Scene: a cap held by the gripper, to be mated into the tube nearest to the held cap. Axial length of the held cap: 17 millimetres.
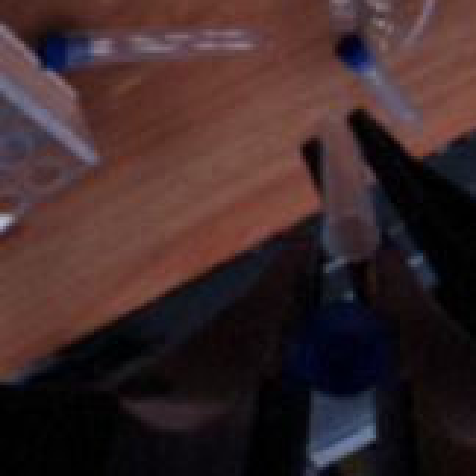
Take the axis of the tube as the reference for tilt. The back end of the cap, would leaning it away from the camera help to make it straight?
Yes
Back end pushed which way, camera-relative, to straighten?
Away from the camera.
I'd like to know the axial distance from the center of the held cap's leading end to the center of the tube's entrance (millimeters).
28.8
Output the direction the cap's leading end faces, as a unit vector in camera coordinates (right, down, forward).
[0.04, -0.26, 0.96]
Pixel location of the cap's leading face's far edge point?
(345, 349)
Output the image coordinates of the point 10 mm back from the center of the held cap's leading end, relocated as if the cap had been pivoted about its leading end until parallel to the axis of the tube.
(346, 355)
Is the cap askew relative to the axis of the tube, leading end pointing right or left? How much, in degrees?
3° right
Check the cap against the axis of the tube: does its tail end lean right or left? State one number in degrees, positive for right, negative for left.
-3
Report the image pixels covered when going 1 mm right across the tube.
4.7
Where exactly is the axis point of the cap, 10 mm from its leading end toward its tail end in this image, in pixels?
(342, 346)
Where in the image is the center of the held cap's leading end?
(343, 322)
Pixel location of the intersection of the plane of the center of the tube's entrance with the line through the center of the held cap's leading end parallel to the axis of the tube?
(337, 246)
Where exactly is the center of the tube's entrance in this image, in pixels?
(351, 237)
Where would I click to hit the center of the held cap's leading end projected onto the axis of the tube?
(359, 311)
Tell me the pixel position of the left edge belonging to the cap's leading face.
(313, 324)
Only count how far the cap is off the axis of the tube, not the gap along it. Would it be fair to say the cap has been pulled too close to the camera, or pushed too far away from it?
pushed
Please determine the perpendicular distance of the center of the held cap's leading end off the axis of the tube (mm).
3.7
